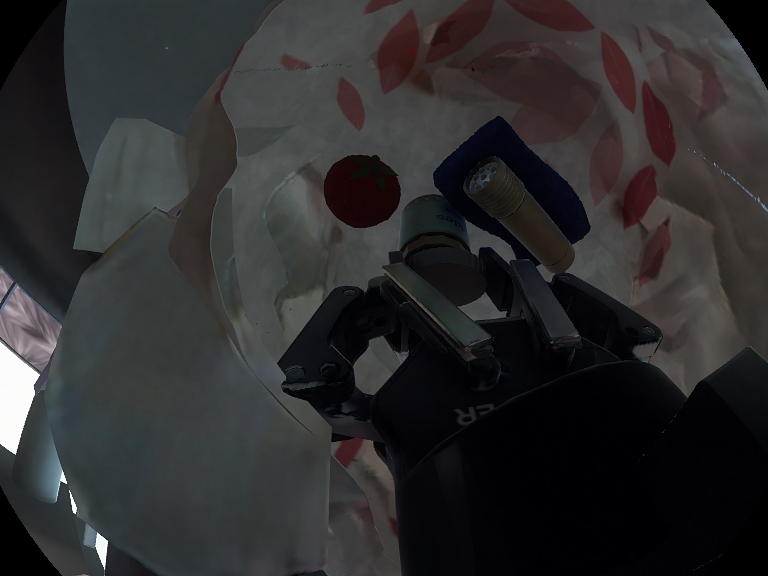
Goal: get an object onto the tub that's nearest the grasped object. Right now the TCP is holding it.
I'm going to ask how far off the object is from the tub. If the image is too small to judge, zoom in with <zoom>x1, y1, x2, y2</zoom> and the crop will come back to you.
<zoom>370, 210, 500, 340</zoom>
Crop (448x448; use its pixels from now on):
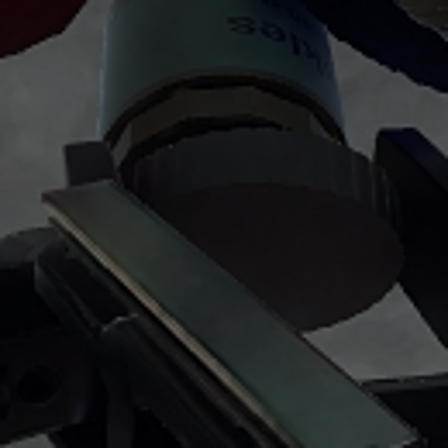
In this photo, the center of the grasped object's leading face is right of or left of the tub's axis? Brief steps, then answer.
Leading end at [252, 219], tub at [225, 207]
Gap along the axis ≈ 9.1 mm
Pushed straight on, it lands at [250, 180]
Its miss has a component of 26.0 px right
Scale that way ≈ 5.77 px/mm
Offset = 26.0 / 5.77 = 4.5 mm
So: right
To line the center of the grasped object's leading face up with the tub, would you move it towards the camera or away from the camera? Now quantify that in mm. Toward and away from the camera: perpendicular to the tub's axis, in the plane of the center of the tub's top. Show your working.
Leading end at [252, 219], tub at [225, 207]
Gap along the axis ≈ 9.1 mm
Pushed straight on, it lands at [250, 180]
Its miss has a component of 25.3 px towards the camera
Scale that way ≈ 4.09 px/mm
Offset = 25.3 / 4.09 = 6.2 mm
So: 6.2 mm away
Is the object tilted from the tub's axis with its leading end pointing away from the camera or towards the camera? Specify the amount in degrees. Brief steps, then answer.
If it were straight, the object would be seen about 47° from end-on
It's seen about 57° from end-on
Its tail end leans 57 - 47 = 10° away from the camera, so its leading end points towards the camera
So: 10° towards
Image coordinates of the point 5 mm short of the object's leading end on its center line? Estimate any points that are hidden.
[253, 245]
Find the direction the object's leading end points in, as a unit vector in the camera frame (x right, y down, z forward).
[0.08, -0.86, 0.50]
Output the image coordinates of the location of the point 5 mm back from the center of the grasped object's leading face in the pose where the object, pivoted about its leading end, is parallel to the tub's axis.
[254, 241]
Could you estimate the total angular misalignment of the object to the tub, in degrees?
10
